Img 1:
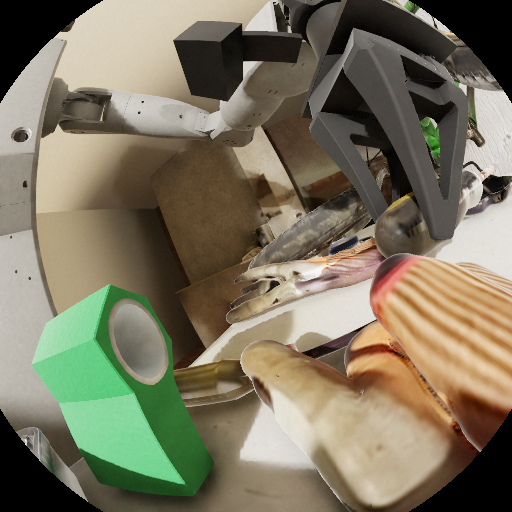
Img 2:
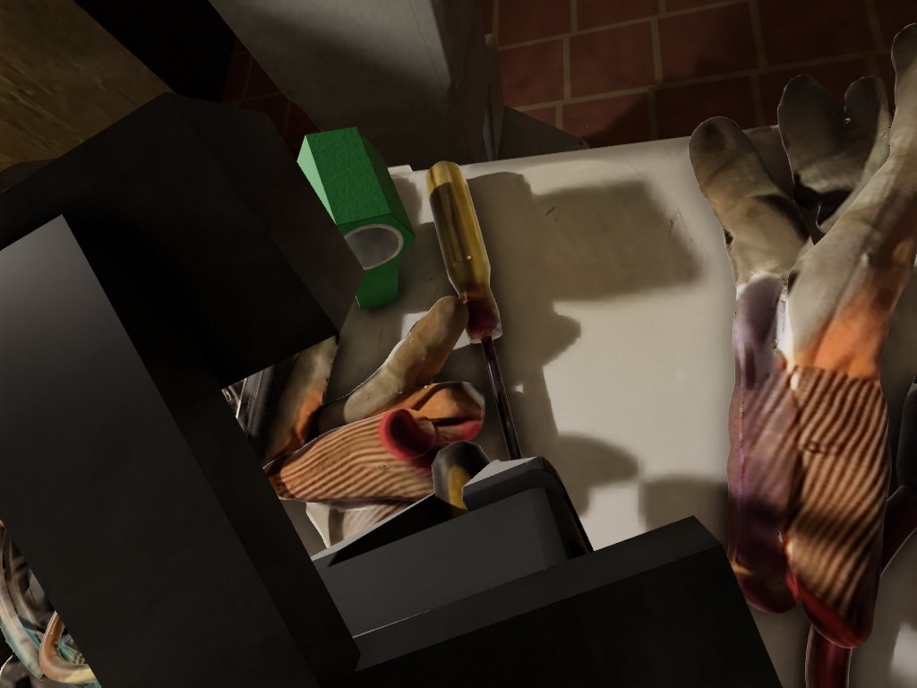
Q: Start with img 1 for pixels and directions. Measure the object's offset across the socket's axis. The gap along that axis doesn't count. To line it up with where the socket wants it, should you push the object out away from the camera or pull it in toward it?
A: Pull in

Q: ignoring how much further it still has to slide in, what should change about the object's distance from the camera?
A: make it closer

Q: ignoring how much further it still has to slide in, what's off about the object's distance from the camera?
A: it's too far

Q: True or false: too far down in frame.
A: True
